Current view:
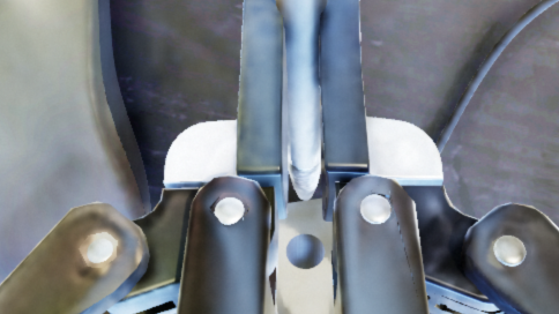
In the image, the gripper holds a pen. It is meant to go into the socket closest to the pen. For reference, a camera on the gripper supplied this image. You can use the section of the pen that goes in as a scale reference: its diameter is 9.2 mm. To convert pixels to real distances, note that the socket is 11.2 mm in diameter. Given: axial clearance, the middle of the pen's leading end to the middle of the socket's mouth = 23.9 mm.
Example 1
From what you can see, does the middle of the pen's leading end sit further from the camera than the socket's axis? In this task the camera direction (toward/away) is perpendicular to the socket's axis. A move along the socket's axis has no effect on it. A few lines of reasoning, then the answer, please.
Leading end at (305, 193), socket at (305, 251)
Gap along the axis ≈ 23.9 mm
Pushed straight in, it lands at (305, 236)
Its miss has a component of 14.7 px further from the camera
Scale that way ≈ 3.11 px/mm
Offset = 14.7 / 3.11 = 4.7 mm
Final answer: Yes
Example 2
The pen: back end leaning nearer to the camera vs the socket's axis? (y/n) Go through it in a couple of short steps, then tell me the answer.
Leading end at (305, 193)
50 mm back along its center line: (303, 83)
If it were straight, that would be at (305, 68)
The difference has a component of 14.4 px nearer to the camera
At about 3.63 px/mm, that's 14.4 / 3.63 = 4.0 mm
Its back end leans asin(4.0 / 50) = 5° that way, so its leading end points further from the camera
Final answer: Yes
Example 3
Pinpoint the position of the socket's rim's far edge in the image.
(305, 233)
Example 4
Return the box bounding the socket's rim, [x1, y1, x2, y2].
[285, 233, 324, 269]
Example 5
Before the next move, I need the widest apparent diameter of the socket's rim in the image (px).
39 px
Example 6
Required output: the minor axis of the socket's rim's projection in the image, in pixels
35 px
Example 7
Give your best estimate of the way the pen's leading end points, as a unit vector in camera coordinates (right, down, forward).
[0.04, 0.55, 0.83]
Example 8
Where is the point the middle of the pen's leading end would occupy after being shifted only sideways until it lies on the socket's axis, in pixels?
(305, 209)
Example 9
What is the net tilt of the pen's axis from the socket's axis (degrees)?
5°
